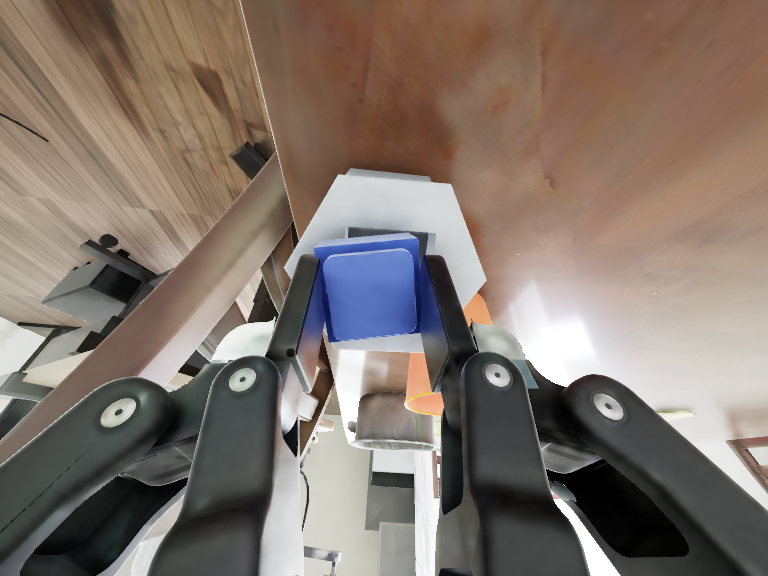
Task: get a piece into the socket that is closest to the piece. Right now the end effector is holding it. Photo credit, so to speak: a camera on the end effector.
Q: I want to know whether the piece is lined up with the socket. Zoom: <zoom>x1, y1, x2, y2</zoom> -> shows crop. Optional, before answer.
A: <zoom>270, 150, 490, 370</zoom>
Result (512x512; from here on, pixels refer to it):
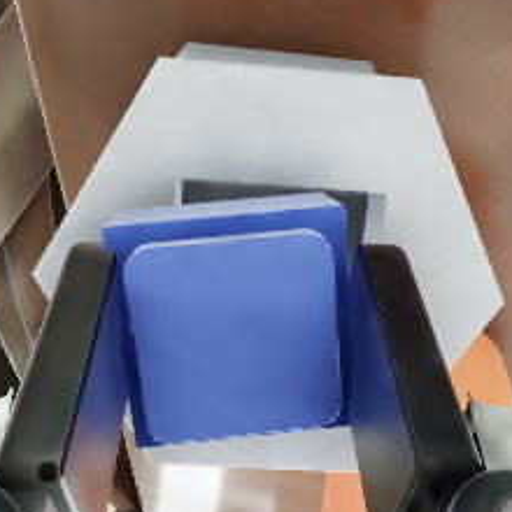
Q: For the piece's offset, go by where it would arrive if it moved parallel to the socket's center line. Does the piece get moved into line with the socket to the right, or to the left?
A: right
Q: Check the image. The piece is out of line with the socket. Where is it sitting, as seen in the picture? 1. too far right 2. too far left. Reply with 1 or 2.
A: 2
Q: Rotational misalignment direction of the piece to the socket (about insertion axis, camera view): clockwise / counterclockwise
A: counterclockwise
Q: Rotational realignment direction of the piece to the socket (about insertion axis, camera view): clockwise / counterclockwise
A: clockwise
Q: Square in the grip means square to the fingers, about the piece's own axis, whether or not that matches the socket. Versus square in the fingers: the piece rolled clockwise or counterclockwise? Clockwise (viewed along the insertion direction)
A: Counterclockwise
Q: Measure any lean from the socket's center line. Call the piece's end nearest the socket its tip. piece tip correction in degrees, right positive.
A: 2
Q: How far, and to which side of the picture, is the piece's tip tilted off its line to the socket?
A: 2° to the left
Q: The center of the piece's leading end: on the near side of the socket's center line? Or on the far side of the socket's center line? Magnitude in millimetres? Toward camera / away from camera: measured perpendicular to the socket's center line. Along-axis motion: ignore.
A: Far side, 0.1 mm
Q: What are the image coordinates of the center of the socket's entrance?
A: (273, 289)
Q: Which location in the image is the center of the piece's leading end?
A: (233, 297)
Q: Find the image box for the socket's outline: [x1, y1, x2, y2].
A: [169, 178, 387, 388]
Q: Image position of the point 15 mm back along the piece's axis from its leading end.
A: (235, 323)
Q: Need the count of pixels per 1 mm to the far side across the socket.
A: 5.7
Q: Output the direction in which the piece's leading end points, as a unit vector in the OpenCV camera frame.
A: [-0.07, -0.28, 0.96]
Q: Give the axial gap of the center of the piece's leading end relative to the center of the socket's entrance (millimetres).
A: 2.8 mm
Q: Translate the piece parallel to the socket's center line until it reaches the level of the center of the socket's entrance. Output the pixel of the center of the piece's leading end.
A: (233, 293)
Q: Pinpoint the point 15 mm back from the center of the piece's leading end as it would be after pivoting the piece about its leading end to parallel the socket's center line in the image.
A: (232, 326)
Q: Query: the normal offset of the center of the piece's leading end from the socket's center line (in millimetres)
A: 6.9 mm
